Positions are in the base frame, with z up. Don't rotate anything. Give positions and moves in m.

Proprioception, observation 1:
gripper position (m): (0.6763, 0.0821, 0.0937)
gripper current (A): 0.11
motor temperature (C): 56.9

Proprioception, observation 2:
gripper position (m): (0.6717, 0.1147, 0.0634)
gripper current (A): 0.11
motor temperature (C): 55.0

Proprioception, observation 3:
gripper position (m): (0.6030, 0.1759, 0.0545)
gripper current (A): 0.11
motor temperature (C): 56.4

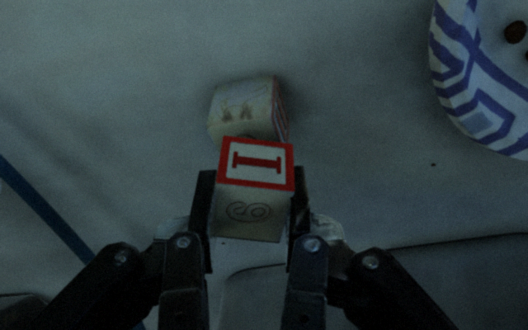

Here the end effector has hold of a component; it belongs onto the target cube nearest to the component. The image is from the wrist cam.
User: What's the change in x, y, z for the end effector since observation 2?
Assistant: (-0.0687, 0.0612, -0.0089)

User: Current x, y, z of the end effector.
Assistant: (0.6030, 0.1759, 0.0545)

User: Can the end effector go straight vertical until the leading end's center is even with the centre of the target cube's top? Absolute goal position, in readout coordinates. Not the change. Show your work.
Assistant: Now at (0.6030, 0.1759, 0.0545)
Move by (0.0000, 0.0000, -0.0110)
x: 0.6030 + 0.0000 = 0.6030
y: 0.1759 + 0.0000 = 0.1759
z: 0.0545 - 0.0110 = 0.0435
Answer: (0.6030, 0.1759, 0.0435)
